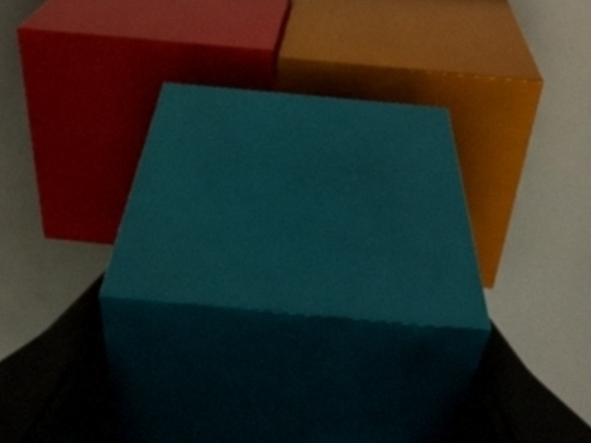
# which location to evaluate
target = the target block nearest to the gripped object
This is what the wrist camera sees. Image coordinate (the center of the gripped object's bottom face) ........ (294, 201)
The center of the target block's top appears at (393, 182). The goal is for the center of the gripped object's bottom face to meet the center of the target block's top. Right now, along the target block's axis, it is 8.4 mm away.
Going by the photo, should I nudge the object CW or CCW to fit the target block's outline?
Nudge it 2° CCW.
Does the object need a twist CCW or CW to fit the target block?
It needs a 2° twist CCW.
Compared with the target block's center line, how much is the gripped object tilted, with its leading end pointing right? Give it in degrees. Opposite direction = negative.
-3
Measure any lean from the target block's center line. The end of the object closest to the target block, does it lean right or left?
It leans left.
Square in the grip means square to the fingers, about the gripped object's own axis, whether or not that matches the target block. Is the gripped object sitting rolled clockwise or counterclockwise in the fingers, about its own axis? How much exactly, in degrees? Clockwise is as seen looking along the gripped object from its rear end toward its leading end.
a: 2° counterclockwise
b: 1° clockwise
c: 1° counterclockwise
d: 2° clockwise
d
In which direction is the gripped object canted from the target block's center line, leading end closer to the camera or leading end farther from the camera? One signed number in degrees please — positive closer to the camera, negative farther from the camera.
8
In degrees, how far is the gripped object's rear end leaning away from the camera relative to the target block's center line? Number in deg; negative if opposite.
8
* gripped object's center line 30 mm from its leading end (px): (285, 357)
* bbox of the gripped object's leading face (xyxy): [163, 81, 448, 298]
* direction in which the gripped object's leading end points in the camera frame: [0.05, -0.64, 0.77]
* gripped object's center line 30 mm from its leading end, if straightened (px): (272, 332)
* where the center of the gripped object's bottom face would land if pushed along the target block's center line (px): (298, 174)
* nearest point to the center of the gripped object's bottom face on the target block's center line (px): (394, 210)
